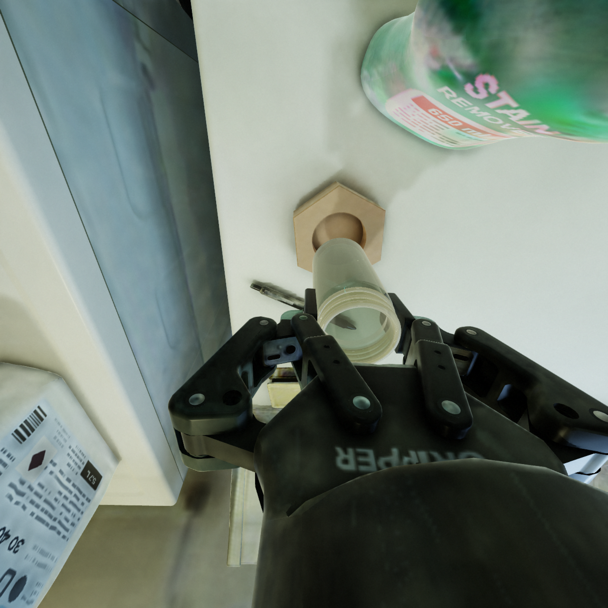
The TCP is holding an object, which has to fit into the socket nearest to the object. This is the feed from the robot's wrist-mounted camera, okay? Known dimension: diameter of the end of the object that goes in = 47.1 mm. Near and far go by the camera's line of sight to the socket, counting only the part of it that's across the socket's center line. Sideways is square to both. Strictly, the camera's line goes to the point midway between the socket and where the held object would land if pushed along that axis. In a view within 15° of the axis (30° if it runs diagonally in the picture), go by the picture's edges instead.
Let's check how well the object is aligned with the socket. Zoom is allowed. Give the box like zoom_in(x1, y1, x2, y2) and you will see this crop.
zoom_in(250, 170, 460, 380)
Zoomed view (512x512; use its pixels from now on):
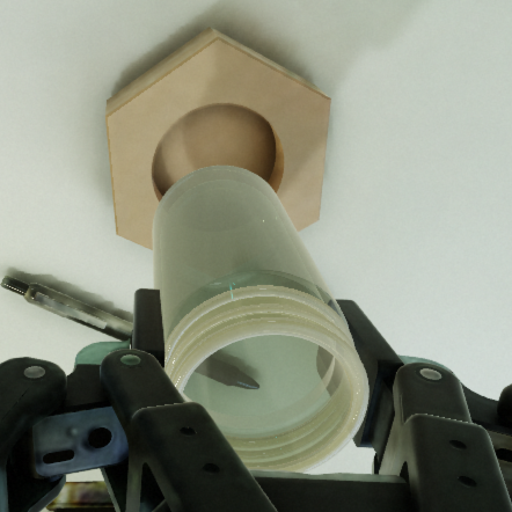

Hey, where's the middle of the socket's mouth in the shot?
(217, 171)

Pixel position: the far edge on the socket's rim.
(236, 227)

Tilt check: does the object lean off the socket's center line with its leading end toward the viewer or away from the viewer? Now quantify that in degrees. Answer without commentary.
3° away

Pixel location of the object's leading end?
(217, 227)

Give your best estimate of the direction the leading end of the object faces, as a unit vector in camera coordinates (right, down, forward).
[0.02, -0.50, 0.86]

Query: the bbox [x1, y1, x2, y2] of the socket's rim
[151, 102, 283, 231]

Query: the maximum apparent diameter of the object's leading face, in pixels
129

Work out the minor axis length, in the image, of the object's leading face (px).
118

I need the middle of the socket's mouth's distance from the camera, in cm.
25.5 cm

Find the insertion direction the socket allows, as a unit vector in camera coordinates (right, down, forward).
[-0.01, -0.55, 0.84]

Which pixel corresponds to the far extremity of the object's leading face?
(235, 280)

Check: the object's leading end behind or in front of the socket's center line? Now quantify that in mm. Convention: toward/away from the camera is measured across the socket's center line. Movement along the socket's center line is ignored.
9 mm behind

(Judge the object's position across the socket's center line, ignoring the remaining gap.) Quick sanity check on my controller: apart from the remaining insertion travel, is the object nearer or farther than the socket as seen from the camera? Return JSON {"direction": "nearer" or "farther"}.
{"direction": "farther"}

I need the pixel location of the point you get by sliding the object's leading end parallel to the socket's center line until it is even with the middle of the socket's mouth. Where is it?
(207, 197)

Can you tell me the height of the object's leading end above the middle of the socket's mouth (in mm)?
29

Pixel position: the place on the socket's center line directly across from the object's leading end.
(228, 198)
